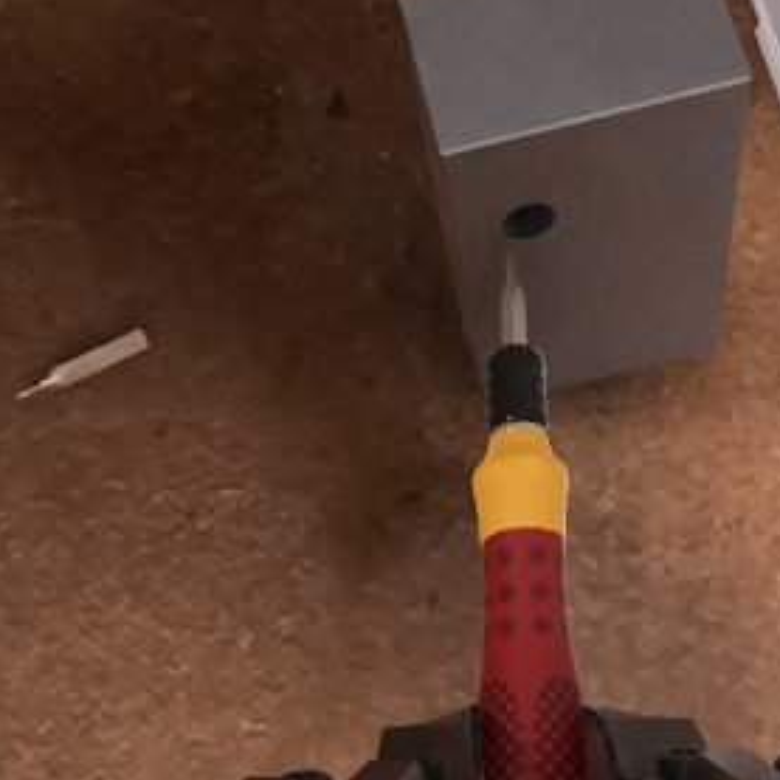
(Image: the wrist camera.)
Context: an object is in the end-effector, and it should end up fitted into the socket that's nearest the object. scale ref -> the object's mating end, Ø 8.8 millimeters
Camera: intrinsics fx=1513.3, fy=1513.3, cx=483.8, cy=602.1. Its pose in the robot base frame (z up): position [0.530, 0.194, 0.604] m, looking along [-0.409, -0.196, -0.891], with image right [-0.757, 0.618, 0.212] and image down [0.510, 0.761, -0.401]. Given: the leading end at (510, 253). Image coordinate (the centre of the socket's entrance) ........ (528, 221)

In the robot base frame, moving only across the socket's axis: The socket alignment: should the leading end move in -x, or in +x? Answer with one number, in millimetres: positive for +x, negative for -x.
-4.0

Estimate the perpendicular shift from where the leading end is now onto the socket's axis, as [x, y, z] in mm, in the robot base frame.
[-4.0, 2.0, 1.0]

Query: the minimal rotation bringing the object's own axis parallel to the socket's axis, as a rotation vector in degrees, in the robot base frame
[3, -1, 11]

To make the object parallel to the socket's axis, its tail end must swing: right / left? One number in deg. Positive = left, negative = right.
-11

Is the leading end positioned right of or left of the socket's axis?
Left

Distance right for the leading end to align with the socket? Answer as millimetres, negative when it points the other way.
4.5

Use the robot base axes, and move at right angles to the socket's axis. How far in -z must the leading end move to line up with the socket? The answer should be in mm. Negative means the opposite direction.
-1.0
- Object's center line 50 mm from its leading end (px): (522, 516)
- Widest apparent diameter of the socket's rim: 57 px
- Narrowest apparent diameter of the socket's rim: 32 px
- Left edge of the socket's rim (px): (501, 229)
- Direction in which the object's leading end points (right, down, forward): [-0.03, -0.94, 0.35]
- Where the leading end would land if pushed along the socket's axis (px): (503, 226)
